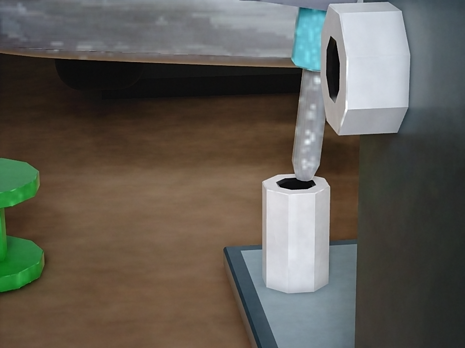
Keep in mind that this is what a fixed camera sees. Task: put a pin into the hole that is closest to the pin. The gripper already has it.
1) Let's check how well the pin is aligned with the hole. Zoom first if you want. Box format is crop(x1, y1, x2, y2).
crop(250, 80, 370, 200)
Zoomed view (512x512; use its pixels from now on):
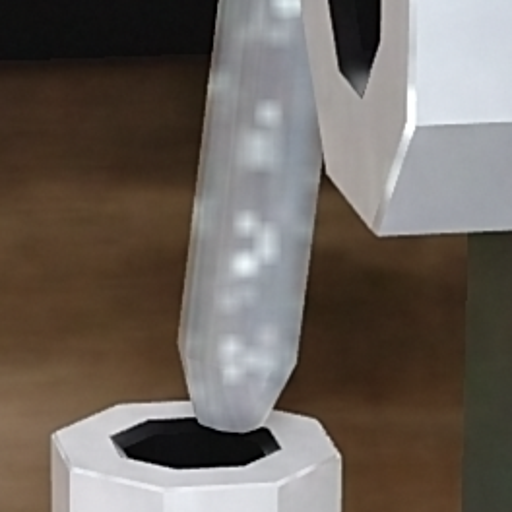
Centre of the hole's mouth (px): (195, 442)
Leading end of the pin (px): (227, 423)
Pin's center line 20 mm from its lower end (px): (257, 185)
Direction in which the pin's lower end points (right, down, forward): [-0.10, 0.94, 0.31]
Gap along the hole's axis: 1.7 mm
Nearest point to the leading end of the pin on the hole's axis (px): (195, 423)
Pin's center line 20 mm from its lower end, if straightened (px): (230, 183)
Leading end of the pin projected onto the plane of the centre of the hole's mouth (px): (227, 442)
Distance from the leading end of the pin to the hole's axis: 2.6 mm
